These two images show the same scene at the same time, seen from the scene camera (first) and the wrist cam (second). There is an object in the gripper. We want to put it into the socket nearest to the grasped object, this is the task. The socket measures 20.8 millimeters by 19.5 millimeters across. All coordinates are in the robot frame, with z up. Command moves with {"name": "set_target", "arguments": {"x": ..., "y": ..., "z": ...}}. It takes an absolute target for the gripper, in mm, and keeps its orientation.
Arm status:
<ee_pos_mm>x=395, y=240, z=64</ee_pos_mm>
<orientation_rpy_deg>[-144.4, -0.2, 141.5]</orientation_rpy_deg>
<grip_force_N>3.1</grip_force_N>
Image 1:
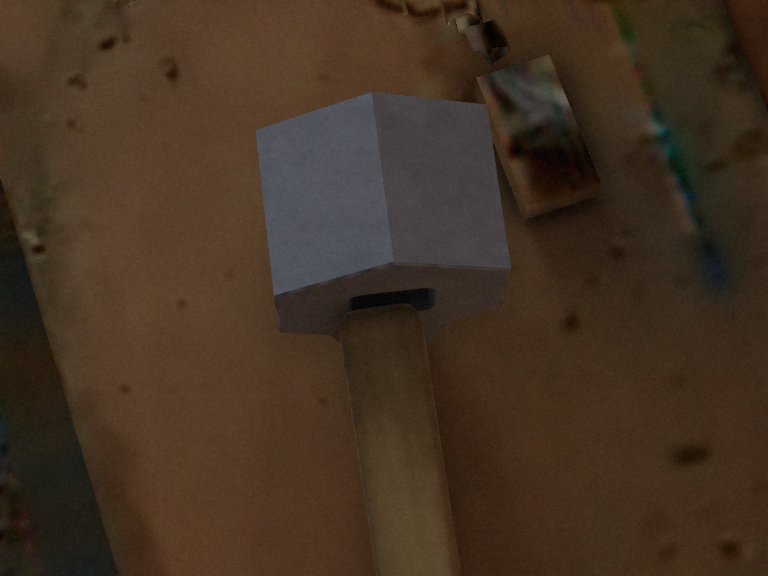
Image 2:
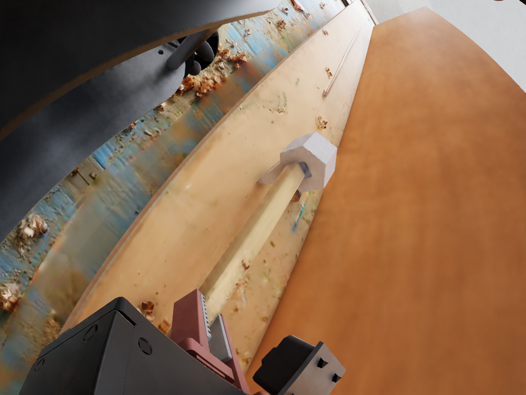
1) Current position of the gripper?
x=395, y=240, z=64
